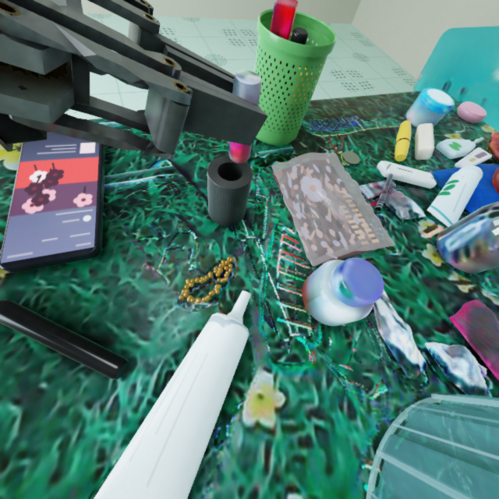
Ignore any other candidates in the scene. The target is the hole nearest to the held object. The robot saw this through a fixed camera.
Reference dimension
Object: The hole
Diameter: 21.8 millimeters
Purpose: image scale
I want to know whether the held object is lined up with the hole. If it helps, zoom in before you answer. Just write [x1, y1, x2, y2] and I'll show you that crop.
[170, 90, 330, 250]
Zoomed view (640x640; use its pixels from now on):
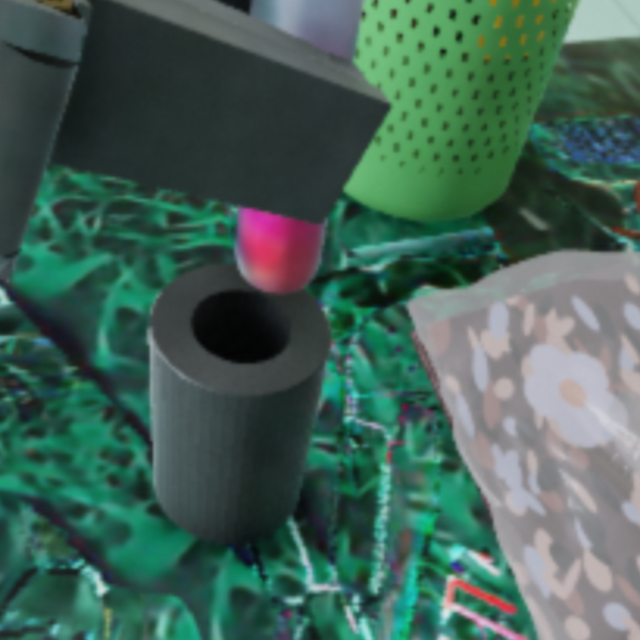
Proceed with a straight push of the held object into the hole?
No. Shift the held object 6.0 mm left and 9.8 mm toward the camera. Then push it straight in.
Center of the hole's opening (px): [241, 325]
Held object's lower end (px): [276, 267]
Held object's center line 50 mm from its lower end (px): [306, 14]
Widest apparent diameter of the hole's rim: 101 px
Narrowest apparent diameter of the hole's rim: 72 px
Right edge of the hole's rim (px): [292, 333]
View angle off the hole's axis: 47°
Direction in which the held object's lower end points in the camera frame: [-0.14, 0.46, 0.88]
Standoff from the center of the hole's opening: 8.3 mm
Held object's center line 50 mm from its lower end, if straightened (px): [308, 15]
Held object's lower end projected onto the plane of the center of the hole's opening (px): [272, 298]
